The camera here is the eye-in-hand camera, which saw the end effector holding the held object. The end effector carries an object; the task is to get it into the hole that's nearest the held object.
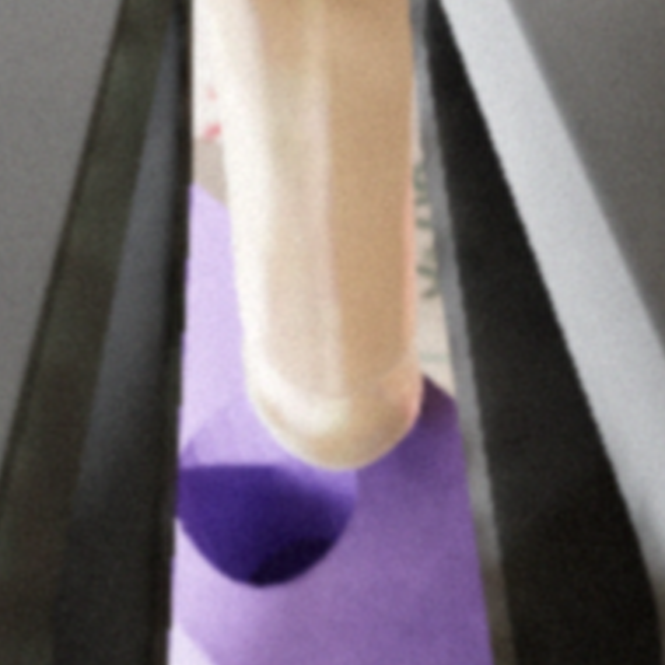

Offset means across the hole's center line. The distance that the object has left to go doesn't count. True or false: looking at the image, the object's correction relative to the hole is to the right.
False

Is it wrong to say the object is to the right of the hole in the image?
No

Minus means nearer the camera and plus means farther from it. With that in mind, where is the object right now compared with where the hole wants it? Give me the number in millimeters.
+4.7 mm

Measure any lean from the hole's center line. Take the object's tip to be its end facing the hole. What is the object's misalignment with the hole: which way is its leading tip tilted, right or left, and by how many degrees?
Left, 8 degrees

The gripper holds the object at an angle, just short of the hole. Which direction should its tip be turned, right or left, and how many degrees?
Right, 8 degrees

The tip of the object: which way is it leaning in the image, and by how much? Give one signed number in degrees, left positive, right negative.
8°

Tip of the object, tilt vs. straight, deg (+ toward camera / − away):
-3°

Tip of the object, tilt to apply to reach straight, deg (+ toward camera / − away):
3°
